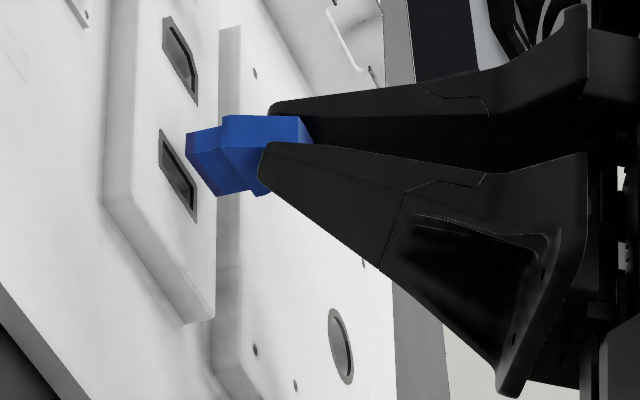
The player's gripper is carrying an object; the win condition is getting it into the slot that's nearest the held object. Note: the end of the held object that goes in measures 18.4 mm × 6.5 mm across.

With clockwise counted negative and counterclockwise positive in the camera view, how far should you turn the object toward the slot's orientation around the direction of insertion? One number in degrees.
-4°
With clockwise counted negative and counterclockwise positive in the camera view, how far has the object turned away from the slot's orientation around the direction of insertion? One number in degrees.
+4°
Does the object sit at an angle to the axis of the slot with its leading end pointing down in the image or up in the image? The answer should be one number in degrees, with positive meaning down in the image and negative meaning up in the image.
-1
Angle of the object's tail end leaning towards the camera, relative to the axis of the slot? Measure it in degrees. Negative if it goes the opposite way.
+3
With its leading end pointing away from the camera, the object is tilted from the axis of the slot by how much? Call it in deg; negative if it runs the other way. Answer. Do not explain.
+3
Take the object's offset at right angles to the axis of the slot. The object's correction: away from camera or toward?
Toward the camera.
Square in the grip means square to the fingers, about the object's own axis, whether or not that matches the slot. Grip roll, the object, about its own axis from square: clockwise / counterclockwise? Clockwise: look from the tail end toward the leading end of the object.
Counterclockwise
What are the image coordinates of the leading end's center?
x=200, y=165
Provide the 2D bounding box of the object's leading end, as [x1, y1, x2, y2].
[184, 133, 216, 197]
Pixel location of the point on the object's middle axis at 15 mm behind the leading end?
x=259, y=152
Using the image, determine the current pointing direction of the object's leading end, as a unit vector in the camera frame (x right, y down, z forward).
[-0.93, 0.19, 0.30]
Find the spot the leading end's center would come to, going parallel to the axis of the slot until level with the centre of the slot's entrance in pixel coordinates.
x=181, y=170
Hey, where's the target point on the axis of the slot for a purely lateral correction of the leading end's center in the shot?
x=197, y=171
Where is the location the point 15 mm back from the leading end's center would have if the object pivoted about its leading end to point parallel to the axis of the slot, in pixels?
x=260, y=151
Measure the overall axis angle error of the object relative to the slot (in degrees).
3°
